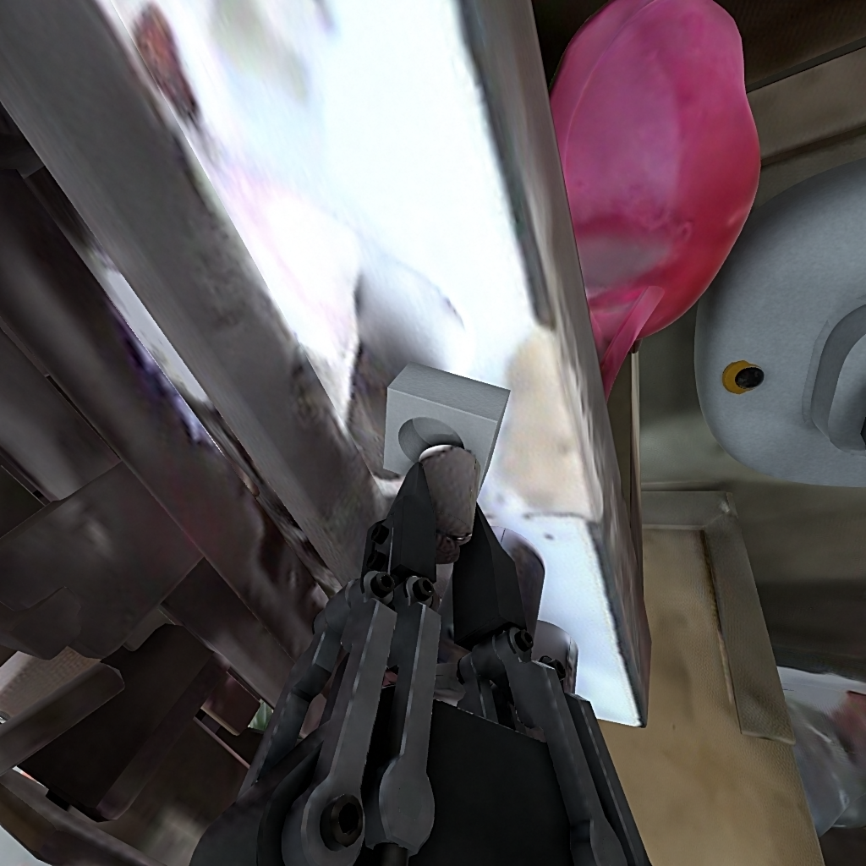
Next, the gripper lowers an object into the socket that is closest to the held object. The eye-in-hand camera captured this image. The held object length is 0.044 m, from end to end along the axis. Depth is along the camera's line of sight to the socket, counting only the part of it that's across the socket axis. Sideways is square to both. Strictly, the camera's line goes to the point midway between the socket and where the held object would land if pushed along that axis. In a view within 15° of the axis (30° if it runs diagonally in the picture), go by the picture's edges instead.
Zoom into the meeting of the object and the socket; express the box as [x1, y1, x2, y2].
[340, 380, 520, 560]
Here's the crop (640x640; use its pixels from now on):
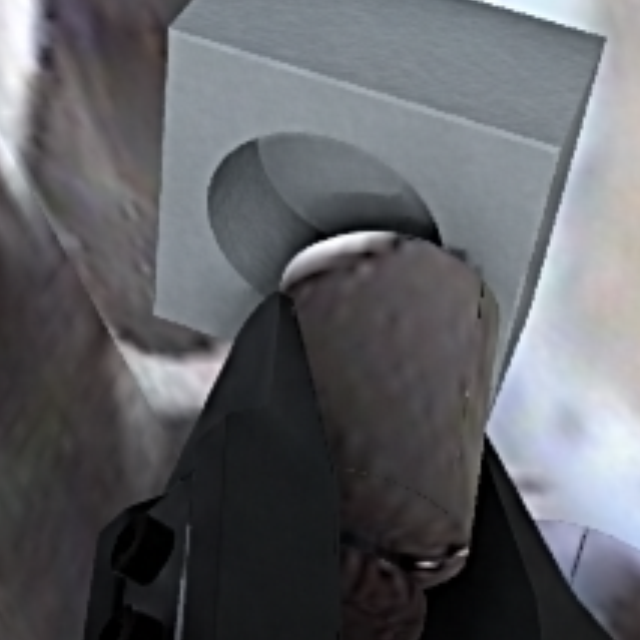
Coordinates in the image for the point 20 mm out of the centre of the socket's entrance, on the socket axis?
[262, 337]
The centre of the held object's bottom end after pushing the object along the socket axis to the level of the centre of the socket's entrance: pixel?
[404, 266]
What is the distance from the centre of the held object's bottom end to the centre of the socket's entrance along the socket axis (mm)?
4.7 mm
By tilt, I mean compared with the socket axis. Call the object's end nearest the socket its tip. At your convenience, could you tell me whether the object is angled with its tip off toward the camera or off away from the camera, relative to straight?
Toward
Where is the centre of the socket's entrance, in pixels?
[322, 234]
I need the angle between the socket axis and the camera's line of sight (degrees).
43 degrees
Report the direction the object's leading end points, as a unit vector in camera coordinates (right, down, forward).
[0.19, -0.72, 0.66]
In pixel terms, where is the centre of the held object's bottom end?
[393, 289]
